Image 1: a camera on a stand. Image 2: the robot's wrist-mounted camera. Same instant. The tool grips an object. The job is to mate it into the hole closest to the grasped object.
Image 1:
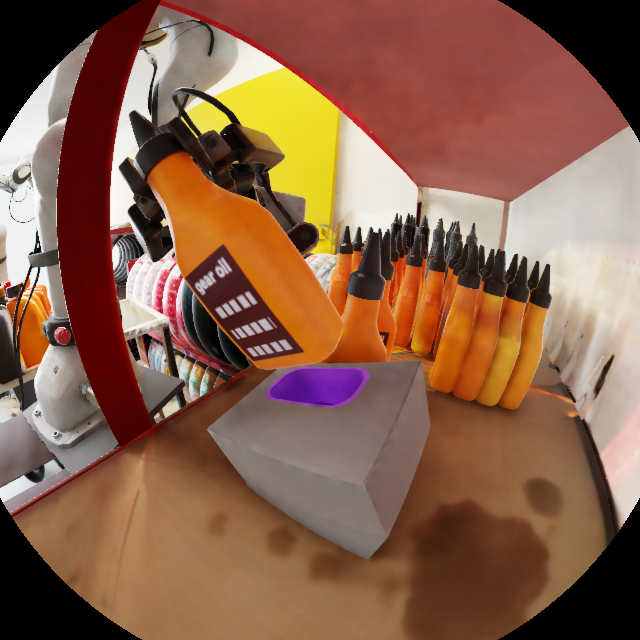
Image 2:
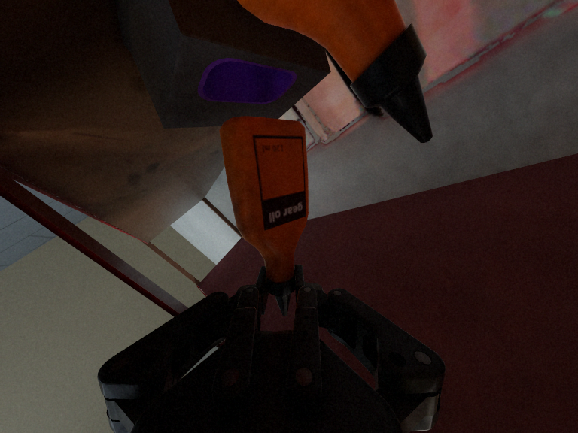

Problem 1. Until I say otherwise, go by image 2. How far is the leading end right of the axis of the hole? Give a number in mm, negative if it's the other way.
0.2
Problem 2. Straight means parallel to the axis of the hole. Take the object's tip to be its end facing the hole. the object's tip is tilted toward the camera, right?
yes
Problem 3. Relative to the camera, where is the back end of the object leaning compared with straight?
Away from the camera
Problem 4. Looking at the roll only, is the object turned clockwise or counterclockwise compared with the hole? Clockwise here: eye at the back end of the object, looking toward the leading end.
Counterclockwise
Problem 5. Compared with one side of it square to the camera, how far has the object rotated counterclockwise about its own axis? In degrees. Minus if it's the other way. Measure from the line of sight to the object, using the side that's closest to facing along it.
-34
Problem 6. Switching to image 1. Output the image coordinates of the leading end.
(300, 349)
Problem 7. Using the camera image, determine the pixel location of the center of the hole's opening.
(313, 384)
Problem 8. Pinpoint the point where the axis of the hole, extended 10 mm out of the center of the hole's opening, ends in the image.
(307, 369)
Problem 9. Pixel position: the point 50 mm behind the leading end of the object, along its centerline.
(242, 274)
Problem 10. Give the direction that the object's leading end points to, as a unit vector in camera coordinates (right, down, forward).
[0.52, 0.75, 0.41]
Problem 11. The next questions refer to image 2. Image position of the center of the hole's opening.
(251, 86)
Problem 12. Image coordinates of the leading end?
(264, 123)
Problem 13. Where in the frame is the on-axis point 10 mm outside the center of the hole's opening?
(257, 102)
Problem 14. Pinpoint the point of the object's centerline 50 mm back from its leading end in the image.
(272, 197)
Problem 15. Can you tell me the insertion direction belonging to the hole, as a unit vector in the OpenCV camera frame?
[-0.33, -0.93, -0.15]
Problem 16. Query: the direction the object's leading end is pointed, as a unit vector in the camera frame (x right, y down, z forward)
[-0.08, -0.95, -0.30]
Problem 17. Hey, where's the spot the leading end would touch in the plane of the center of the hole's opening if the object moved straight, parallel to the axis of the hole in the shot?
(251, 86)
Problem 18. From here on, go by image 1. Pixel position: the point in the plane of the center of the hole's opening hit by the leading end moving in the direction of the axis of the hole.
(314, 384)
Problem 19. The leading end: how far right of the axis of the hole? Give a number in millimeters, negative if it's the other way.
0.2
